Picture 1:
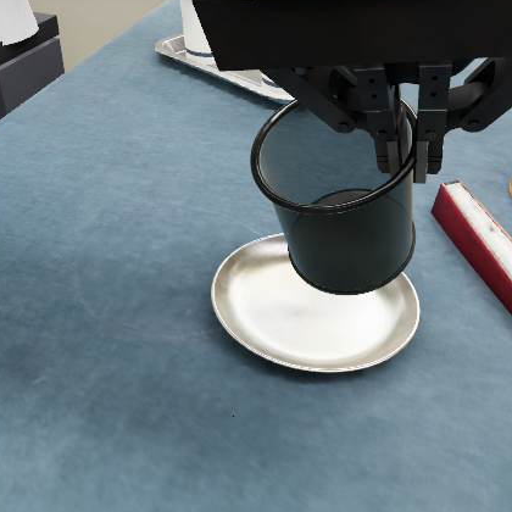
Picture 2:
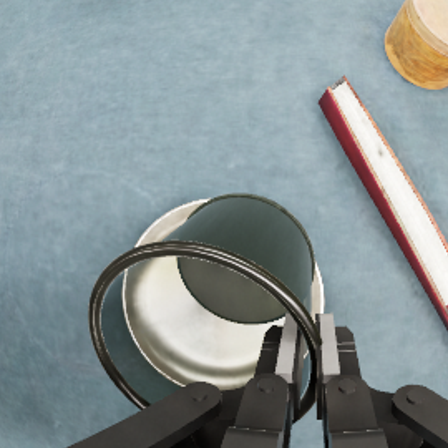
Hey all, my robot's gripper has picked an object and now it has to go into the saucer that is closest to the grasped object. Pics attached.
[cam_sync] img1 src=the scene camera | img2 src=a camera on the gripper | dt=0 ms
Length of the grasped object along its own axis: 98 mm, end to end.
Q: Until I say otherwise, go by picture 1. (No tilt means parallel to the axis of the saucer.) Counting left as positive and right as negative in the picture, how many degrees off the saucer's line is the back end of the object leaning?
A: 13°
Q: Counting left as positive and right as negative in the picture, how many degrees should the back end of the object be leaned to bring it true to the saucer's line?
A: -13°
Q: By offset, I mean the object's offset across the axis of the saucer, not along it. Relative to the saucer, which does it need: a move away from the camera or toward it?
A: toward
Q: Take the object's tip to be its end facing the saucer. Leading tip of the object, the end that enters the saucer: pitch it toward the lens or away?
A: Toward the lens
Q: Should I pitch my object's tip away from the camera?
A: No.
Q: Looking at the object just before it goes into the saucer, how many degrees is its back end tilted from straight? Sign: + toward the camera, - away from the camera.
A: +22°
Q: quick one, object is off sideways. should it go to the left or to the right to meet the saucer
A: to the left
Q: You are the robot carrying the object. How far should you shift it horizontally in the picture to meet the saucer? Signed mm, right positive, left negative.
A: -17.6 mm
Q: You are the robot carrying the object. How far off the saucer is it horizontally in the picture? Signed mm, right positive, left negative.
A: +17.6 mm
